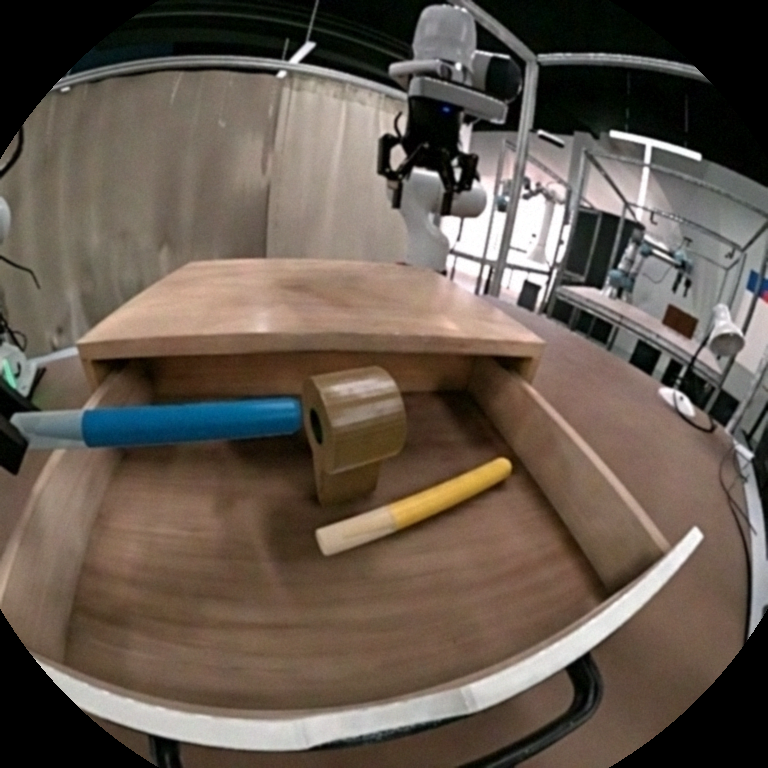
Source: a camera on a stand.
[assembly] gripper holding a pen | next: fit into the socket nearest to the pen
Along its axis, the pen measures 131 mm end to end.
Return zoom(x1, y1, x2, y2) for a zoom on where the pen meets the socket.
zoom(170, 280, 410, 520)
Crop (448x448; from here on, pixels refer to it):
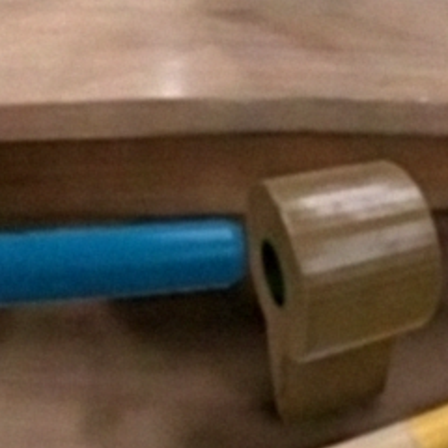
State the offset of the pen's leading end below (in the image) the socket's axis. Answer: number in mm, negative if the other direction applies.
-6.8
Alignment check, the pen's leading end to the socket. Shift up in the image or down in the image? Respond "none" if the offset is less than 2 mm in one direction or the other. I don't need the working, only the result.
down
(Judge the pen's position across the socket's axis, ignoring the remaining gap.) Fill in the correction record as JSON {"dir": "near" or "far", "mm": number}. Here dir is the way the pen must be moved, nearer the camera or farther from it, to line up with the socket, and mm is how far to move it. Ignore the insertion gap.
{"dir": "far", "mm": 10.8}
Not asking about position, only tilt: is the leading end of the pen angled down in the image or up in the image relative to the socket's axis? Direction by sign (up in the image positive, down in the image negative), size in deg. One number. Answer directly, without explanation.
-6.4
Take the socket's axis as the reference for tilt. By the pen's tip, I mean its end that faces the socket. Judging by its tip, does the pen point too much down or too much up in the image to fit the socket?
down
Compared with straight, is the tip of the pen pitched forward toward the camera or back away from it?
The tip is pitched back away from the camera.
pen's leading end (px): (240, 251)
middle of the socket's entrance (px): (272, 273)
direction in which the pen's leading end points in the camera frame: [0.84, -0.04, 0.54]
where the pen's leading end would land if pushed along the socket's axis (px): (277, 243)
